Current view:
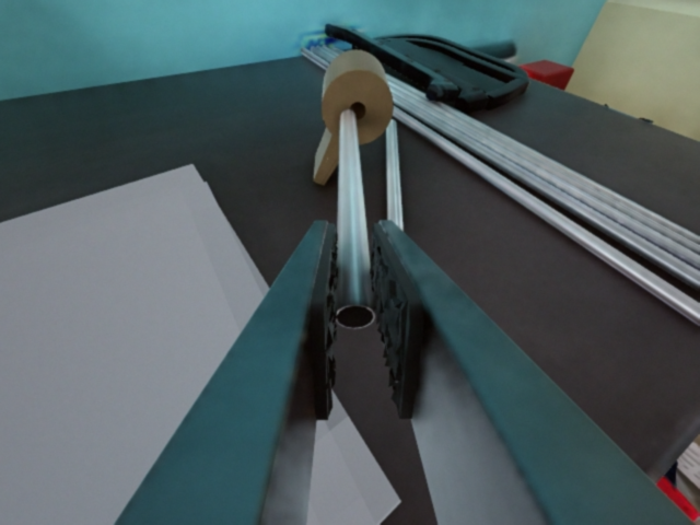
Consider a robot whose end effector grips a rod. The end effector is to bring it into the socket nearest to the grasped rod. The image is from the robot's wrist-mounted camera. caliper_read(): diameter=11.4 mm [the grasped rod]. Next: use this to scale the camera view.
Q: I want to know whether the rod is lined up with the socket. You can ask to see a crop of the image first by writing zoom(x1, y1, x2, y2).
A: zoom(290, 60, 400, 170)
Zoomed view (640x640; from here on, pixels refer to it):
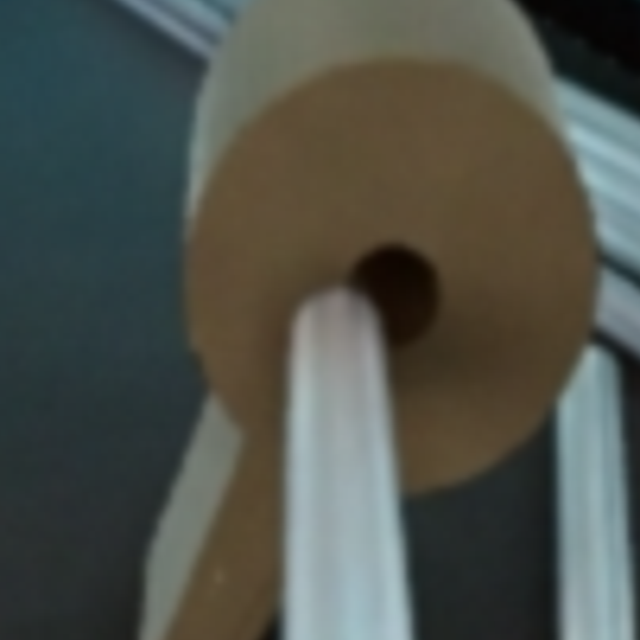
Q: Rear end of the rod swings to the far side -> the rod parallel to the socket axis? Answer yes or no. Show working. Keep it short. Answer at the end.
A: If it were straight, the rod would be seen about 23° from end-on
It's seen about 17° from end-on
Its rear end leans 23 - 17 = 6° to the near side, so its leading end points to the far side
Answer: yes
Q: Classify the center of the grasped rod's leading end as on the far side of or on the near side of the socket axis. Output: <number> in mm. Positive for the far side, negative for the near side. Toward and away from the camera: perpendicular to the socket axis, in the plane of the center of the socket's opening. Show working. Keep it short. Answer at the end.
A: Leading end at [337, 336], socket at [392, 297]
Gap along the axis ≈ 3.4 mm
Pushed straight in, it lands at [336, 324]
Its miss has a component of 20.6 px to the far side
Scale that way ≈ 8.34 px/mm
Offset = 20.6 / 8.34 = 2.5 mm
Answer: 2.5
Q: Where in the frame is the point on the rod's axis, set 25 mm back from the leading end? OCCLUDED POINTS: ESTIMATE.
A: [339, 408]
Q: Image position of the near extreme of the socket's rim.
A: [388, 244]
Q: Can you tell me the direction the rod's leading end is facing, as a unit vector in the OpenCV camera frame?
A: [-0.02, -0.69, 0.72]
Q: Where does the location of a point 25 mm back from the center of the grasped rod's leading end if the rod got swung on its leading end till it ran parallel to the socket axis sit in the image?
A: [342, 434]
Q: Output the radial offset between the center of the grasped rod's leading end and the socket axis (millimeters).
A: 7.7
